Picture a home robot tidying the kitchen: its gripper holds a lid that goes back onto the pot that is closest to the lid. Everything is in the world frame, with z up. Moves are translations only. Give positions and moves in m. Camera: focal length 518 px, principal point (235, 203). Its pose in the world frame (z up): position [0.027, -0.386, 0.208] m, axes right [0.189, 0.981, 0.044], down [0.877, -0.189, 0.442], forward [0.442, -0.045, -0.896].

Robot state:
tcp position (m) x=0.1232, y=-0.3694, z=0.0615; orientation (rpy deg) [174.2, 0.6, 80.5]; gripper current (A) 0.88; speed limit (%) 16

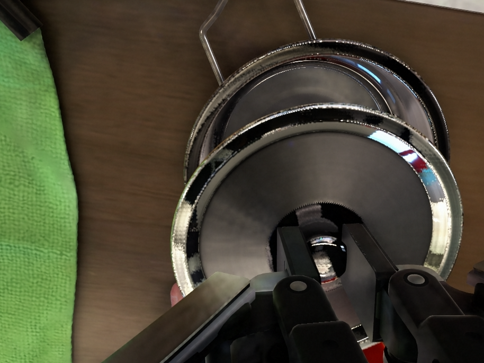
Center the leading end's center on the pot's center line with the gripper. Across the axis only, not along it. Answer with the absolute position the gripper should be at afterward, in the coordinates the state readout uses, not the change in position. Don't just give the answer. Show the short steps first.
Now at x=0.1232, y=-0.3694, z=0.0615
Move by x=-0.0124, y=0.0068, z=0.0000
x: 0.1232 - 0.0124 = 0.1108
y: -0.3694 + 0.0068 = -0.3626
z: 0.0615 + 0.0000 = 0.0615
So: x=0.1108, y=-0.3626, z=0.0615
